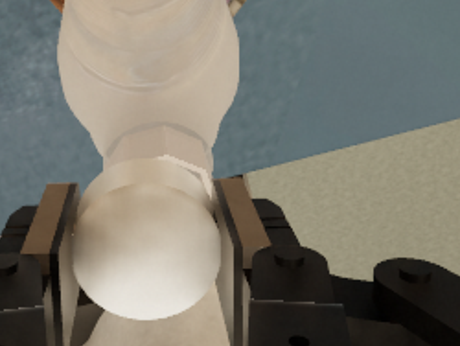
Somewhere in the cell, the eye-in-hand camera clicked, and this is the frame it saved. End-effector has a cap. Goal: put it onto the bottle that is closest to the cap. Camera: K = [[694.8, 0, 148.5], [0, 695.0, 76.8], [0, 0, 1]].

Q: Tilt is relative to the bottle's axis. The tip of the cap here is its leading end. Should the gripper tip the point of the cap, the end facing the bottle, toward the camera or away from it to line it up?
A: Toward the camera
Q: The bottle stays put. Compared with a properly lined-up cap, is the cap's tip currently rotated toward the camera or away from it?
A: The tip is rotated 17° away from the camera.
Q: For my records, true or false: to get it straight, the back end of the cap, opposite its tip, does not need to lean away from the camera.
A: False
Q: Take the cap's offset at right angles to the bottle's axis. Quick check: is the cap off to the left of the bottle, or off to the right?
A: It's off to the left.
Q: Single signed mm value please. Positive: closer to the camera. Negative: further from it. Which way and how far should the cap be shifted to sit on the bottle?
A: 2.5
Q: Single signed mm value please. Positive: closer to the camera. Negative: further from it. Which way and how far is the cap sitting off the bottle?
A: -2.5
